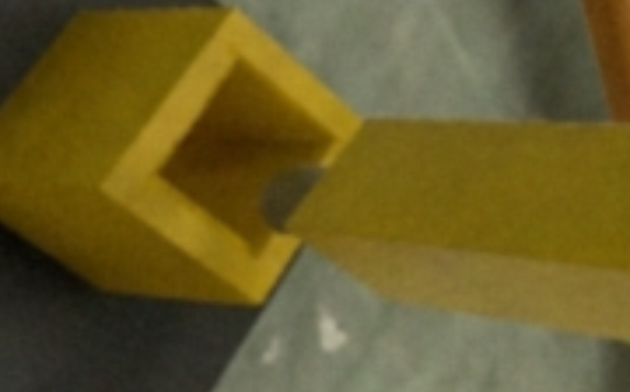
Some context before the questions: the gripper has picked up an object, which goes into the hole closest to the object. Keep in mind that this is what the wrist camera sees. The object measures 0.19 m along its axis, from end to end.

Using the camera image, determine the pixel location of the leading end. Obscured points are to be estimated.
(284, 198)
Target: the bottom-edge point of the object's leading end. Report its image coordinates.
(280, 228)
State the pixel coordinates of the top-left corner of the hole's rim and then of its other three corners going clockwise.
(239, 58), (332, 138), (256, 254), (154, 177)
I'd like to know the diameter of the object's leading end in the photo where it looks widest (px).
63 px
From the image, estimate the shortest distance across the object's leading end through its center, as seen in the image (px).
57 px
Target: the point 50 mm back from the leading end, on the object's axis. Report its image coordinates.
(515, 222)
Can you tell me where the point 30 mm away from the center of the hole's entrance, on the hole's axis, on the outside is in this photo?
(425, 163)
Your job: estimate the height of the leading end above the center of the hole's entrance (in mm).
12 mm
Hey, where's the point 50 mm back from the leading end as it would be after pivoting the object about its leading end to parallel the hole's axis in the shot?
(616, 216)
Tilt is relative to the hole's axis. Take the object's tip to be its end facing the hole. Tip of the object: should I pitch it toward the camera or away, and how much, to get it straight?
Toward, 14°
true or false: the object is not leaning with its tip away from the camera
false
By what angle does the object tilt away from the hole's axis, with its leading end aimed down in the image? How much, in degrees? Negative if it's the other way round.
-1
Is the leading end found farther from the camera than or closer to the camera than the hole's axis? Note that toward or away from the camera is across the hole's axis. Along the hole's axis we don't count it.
closer
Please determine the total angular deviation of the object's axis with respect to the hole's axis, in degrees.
14°
